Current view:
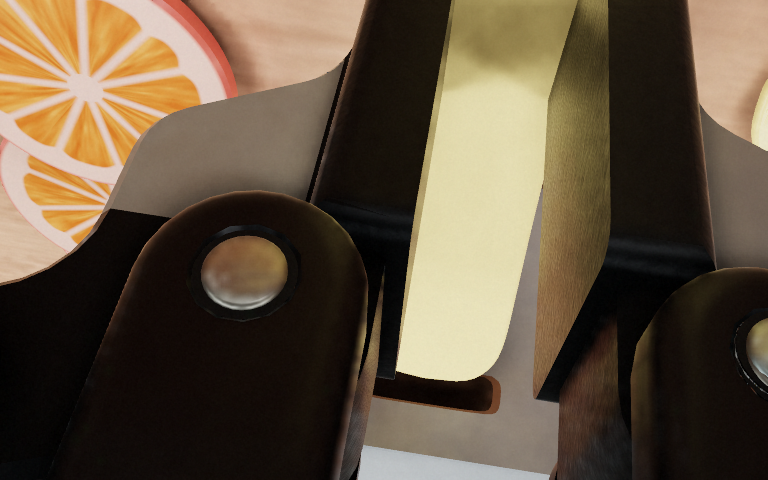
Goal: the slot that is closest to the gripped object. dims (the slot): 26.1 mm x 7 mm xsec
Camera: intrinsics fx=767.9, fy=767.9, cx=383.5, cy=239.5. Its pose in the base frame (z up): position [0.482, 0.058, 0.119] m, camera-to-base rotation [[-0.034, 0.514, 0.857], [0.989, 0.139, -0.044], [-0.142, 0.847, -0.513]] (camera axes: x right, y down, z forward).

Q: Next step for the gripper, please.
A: Swing the gripped object's back end 4° towards the camera, pivoting on its leading end. Then guide it straight in.
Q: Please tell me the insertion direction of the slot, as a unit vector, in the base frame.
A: [1.00, 0.00, 0.00]
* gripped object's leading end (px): [426, 372]
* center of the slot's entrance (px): [423, 385]
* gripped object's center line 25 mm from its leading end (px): [439, 301]
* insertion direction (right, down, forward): [-0.03, 0.51, 0.86]
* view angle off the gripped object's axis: 26°
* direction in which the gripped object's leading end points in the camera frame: [-0.03, 0.58, 0.82]
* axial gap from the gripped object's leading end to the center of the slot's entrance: 6.9 mm
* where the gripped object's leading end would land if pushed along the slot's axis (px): [423, 385]
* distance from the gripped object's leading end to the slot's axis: 0.1 mm
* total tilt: 4°
